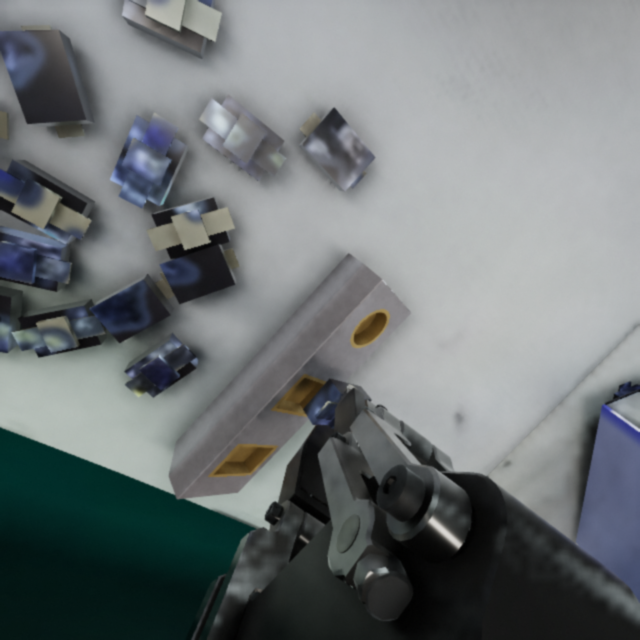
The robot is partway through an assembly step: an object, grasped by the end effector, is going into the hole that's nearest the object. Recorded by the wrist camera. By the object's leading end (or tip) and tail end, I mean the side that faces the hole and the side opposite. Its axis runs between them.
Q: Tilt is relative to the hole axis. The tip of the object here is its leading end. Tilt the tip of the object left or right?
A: Left
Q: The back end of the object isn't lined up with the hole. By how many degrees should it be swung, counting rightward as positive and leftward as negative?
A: +2.1°
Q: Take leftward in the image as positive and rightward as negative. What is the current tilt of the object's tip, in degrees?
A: -2.1°
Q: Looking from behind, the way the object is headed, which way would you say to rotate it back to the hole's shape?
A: Clockwise.
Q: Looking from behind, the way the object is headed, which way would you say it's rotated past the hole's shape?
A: Counterclockwise.
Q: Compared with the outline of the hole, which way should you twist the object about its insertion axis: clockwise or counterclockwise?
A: Twist it clockwise.
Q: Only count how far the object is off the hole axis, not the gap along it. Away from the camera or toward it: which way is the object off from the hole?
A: toward
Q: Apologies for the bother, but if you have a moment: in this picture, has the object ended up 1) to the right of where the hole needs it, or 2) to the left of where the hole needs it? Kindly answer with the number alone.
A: 1
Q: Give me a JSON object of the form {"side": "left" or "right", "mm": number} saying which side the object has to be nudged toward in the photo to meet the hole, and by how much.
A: {"side": "left", "mm": 10.4}
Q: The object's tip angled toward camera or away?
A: away
